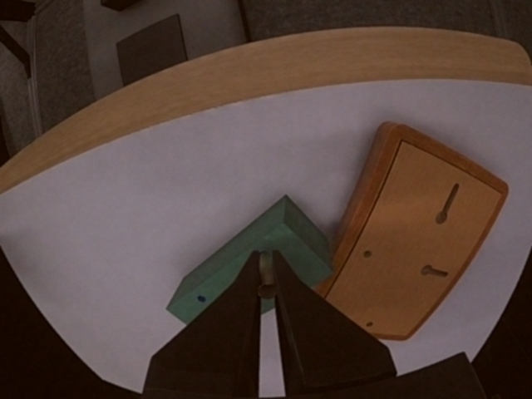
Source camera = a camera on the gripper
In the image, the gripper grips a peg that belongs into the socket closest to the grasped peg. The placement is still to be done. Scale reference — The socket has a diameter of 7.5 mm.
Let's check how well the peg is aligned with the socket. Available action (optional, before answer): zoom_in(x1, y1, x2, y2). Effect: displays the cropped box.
zoom_in(230, 220, 330, 320)
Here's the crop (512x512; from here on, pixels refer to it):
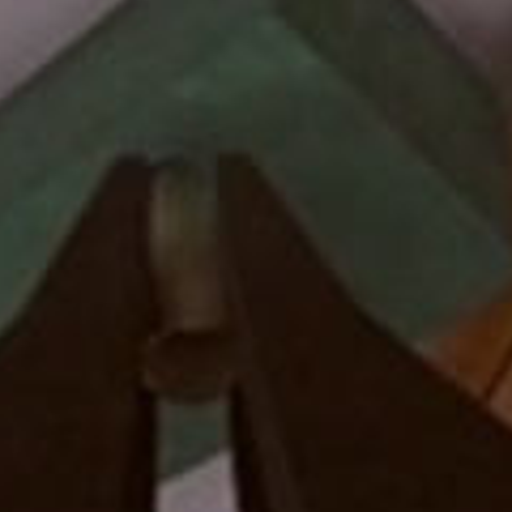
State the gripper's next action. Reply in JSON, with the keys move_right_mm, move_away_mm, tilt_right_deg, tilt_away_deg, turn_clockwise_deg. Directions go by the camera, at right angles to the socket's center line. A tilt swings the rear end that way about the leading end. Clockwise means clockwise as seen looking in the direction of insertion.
{"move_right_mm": -0.4, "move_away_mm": 1.8, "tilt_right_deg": -5, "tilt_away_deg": 16, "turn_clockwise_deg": 0}
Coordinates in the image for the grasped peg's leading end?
(178, 182)
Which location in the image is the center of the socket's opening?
(174, 186)
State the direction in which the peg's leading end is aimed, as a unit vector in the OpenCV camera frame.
[-0.03, -0.13, 0.99]
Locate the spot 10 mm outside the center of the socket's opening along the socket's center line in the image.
(163, 241)
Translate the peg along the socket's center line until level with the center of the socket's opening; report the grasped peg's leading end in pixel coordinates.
(180, 173)
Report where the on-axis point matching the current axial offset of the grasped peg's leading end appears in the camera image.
(172, 195)
